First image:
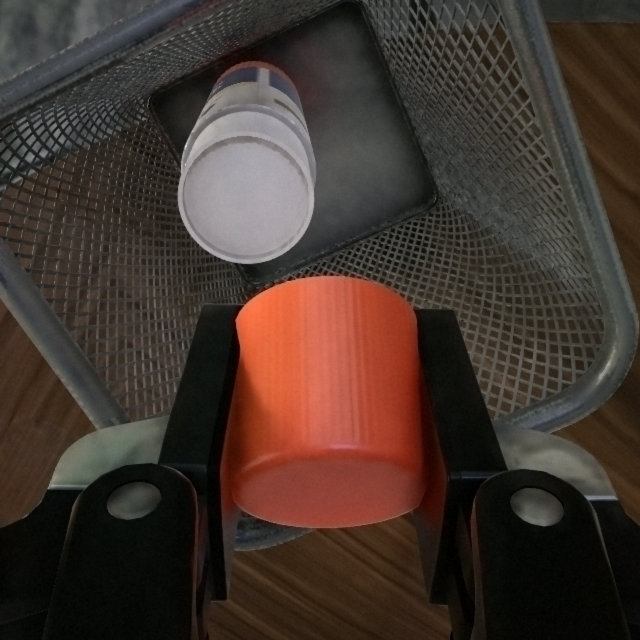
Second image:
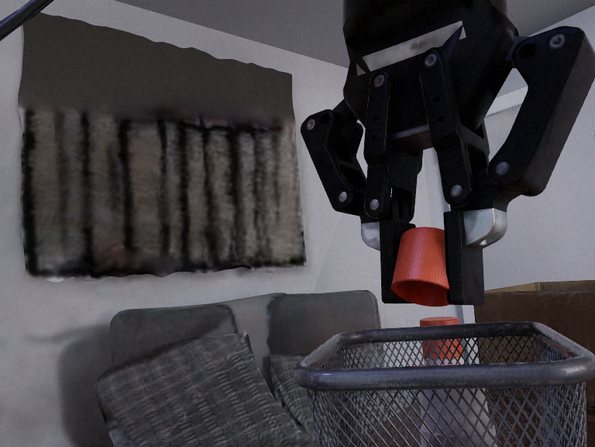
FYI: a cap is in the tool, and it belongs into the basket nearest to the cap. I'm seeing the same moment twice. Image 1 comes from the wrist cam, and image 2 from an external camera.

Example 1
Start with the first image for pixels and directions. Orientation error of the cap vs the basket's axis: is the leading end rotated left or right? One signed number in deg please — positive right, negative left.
3
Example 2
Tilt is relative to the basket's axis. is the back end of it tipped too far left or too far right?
left
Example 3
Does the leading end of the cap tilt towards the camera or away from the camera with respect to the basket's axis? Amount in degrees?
towards, 30°
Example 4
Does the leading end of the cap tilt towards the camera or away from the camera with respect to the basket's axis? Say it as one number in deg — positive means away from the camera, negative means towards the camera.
-30
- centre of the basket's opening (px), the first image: [315, 278]
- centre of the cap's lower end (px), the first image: [325, 330]
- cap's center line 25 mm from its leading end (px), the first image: [332, 492]
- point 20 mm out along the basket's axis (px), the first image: [320, 329]
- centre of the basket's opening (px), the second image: [430, 343]
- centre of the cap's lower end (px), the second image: [423, 293]
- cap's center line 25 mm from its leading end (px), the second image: [431, 242]
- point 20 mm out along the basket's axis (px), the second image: [424, 294]
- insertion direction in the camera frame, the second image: [0.08, 0.99, -0.12]
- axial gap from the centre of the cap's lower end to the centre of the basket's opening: 20.2 mm
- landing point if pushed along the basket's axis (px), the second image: [428, 342]
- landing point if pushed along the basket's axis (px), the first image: [320, 278]
